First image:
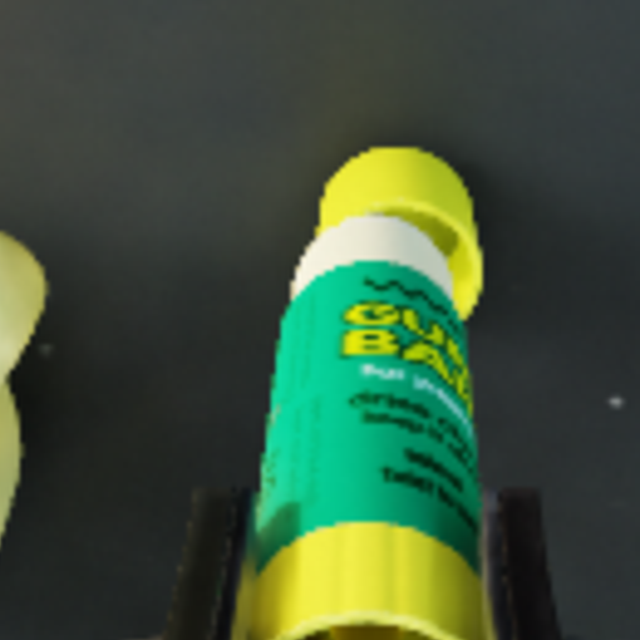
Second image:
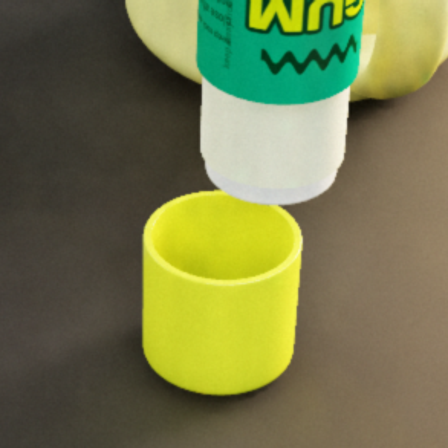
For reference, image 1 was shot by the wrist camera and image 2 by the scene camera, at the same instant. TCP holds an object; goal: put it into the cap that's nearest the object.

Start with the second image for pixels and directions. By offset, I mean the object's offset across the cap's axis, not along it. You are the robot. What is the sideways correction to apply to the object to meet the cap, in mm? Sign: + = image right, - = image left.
-8 mm

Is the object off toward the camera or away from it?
away
